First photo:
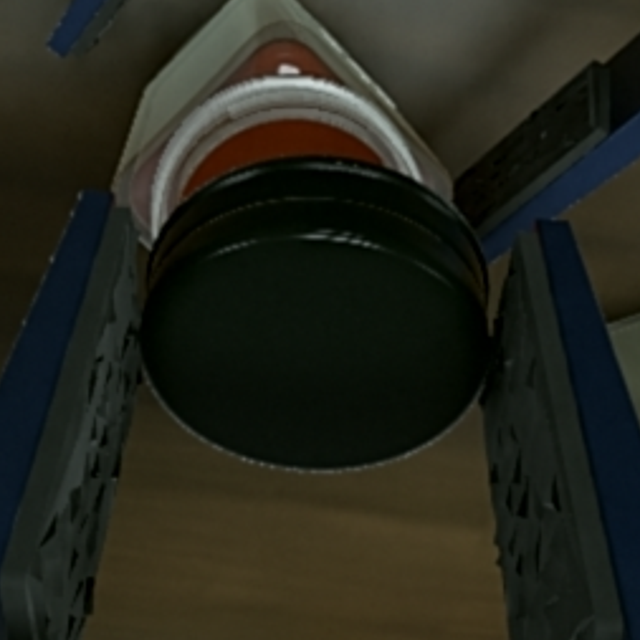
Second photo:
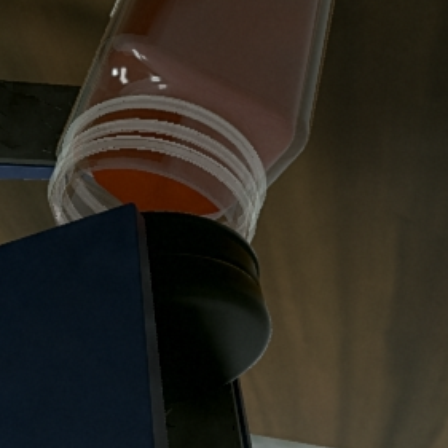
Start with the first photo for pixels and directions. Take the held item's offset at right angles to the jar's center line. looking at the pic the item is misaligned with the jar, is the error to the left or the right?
to the right
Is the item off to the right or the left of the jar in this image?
The right
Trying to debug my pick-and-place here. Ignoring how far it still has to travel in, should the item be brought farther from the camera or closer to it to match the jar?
Closer
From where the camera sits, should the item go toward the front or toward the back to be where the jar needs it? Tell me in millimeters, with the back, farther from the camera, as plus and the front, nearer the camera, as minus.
-2.9 mm
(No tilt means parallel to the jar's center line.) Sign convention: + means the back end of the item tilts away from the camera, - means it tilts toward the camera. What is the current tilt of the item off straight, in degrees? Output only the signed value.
+21
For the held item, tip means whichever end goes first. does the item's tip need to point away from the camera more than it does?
yes
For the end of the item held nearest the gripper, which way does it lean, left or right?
left
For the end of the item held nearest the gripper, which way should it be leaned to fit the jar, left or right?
right
